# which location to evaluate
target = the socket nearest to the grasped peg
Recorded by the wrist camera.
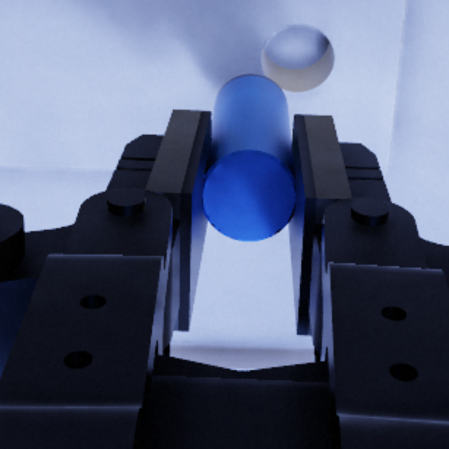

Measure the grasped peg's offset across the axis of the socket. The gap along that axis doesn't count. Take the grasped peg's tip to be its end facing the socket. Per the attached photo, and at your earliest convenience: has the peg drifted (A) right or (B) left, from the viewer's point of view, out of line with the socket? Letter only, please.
B
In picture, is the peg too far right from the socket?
No
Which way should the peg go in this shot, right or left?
It should go right.
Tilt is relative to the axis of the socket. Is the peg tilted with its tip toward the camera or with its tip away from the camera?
It's tilted 8° with its tip away from the camera.
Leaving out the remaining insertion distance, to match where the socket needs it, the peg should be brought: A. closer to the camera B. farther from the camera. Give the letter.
A
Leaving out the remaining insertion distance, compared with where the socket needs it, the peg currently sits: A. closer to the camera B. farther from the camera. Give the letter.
B
